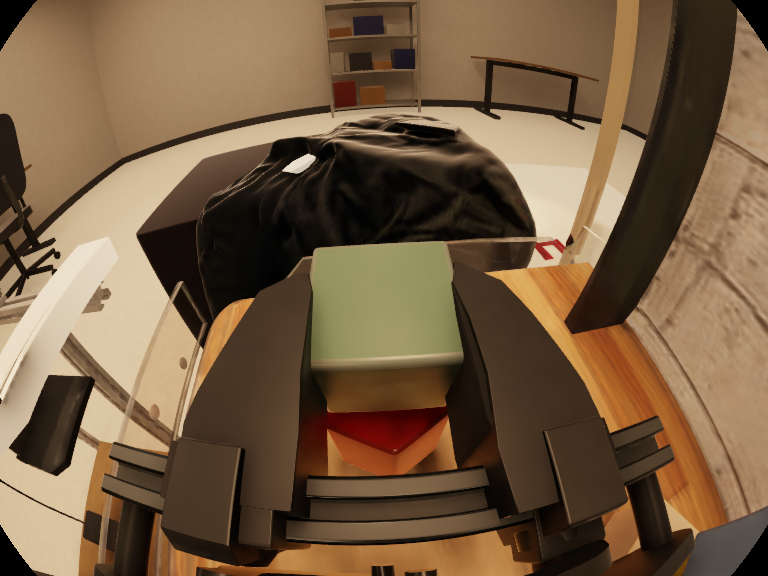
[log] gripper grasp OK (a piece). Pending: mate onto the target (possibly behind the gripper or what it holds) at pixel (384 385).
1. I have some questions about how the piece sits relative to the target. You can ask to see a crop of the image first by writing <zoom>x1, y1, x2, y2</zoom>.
<zoom>250, 210, 580, 540</zoom>
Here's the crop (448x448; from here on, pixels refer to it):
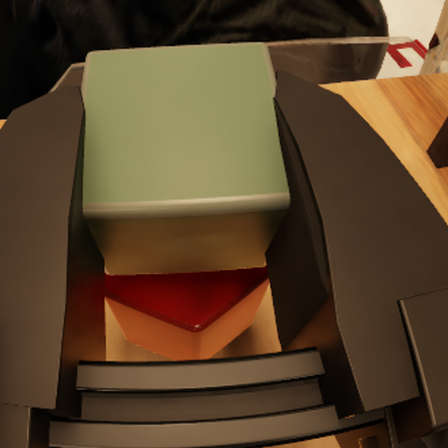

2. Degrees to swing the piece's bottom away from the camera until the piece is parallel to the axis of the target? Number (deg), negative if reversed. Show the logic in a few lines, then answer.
If it were straight, the piece would be seen about 35° from end-on
It's seen about 25° from end-on
Its top leans 35 - 25 = 10° towards the camera, so its bottom points away from the camera
Answer: -10

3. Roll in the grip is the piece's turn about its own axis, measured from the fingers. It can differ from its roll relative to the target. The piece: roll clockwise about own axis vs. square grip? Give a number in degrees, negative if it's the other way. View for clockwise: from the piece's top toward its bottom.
0

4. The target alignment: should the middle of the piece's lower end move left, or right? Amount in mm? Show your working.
Bottom at (182,202), target at (182,238)
Gap along the axis ≈ 13.6 mm
Pushed straight on, it lands at (185,237)
Its miss has a component of 2.7 px right
Scale that way ≈ 4.58 px/mm
Offset = 2.7 / 4.58 = 0.6 mm
Answer: 0.6 mm left
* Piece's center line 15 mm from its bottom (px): (180,163)
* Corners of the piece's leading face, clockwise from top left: (110,143), (248,136), (268,268), (104,276)
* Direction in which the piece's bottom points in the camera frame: [0.03, 0.62, 0.78]
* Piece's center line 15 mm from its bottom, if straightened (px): (179,151)
